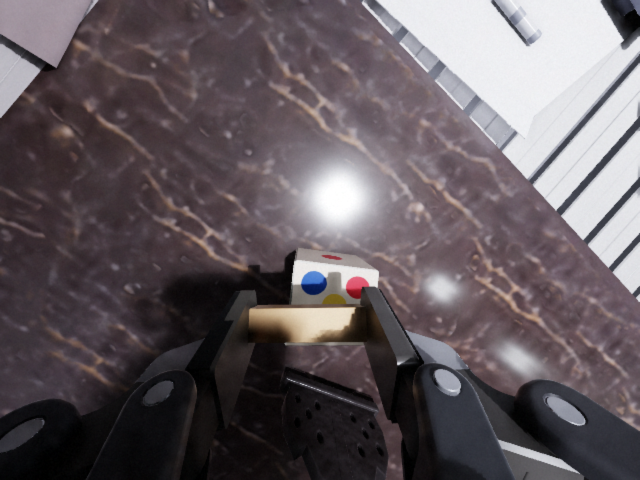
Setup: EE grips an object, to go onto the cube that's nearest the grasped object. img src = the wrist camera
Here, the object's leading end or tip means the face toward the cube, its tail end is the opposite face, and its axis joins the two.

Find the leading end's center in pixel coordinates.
(308,319)
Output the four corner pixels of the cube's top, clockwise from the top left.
(290,261), (380,266), (371,348), (285,346)
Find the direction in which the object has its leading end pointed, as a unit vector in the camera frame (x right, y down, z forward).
[-0.08, 0.21, 0.97]
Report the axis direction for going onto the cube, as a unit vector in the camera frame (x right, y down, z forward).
[-0.08, -0.10, 0.99]
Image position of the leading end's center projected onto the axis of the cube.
(344,340)
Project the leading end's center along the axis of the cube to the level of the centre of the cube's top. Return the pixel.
(306,290)
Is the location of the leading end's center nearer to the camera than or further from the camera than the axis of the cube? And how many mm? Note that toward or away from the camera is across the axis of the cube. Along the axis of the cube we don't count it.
14 mm nearer
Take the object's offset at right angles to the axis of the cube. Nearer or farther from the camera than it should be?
nearer
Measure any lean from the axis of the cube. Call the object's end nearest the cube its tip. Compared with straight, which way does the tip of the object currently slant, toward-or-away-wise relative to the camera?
Away from the camera
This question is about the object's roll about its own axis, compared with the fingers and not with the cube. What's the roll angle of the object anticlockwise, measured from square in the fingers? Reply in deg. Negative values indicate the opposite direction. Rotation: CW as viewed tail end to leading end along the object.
-1
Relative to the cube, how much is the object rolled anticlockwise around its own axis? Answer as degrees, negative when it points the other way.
3
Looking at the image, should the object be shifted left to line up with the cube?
No
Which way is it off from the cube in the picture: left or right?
Left
